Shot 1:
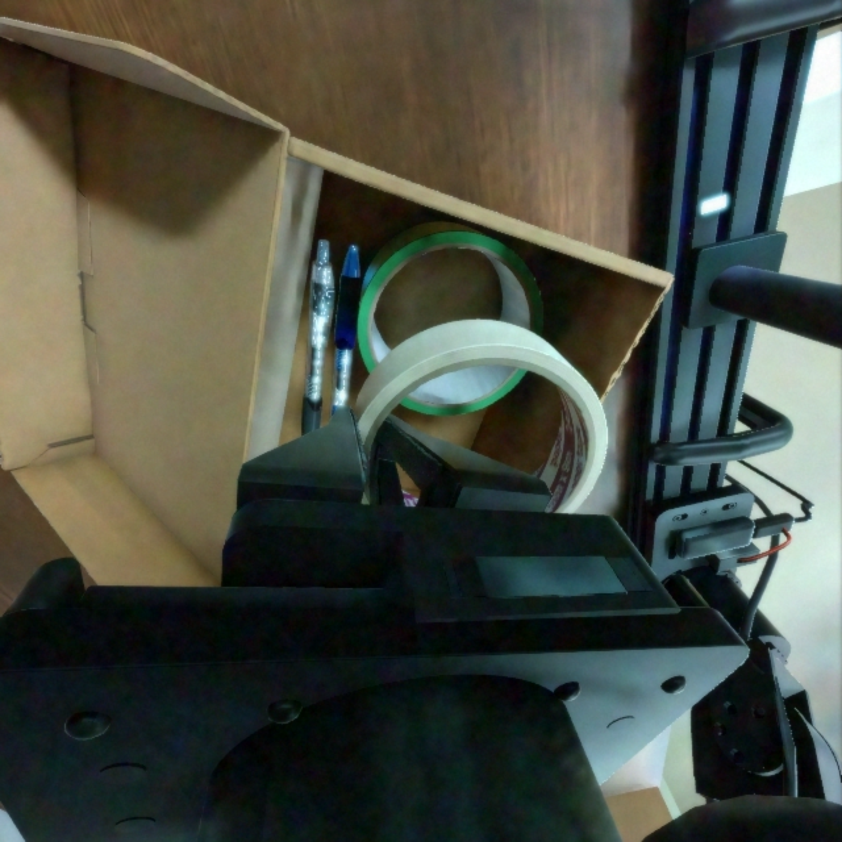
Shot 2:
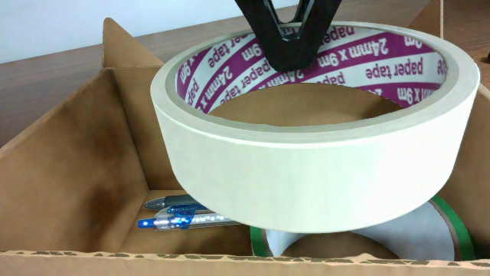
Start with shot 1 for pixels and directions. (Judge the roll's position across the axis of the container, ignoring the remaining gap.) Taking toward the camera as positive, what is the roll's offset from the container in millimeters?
9.1 mm
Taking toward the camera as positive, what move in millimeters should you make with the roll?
-9.1 mm
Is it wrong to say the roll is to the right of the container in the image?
No
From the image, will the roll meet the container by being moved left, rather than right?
Yes
